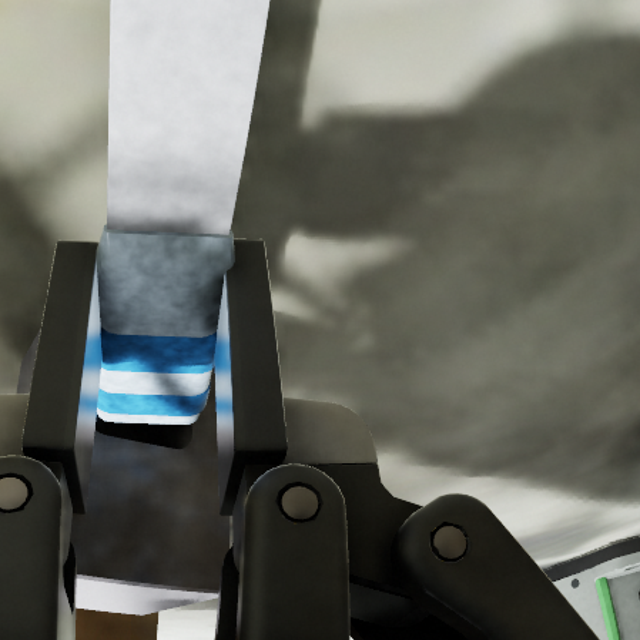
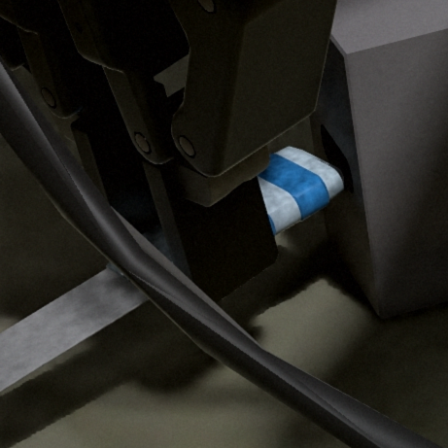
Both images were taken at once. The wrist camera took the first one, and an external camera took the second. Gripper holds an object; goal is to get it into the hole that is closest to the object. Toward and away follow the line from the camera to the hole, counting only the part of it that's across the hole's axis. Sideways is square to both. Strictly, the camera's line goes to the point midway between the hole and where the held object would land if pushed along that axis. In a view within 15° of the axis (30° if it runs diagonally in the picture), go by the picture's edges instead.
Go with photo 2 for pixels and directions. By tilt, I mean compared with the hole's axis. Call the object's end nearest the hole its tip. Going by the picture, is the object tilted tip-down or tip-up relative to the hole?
tip-up
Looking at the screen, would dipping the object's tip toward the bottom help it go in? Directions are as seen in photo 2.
Yes
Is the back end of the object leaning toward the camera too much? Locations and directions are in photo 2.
Yes
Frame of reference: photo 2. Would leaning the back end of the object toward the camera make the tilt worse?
Yes
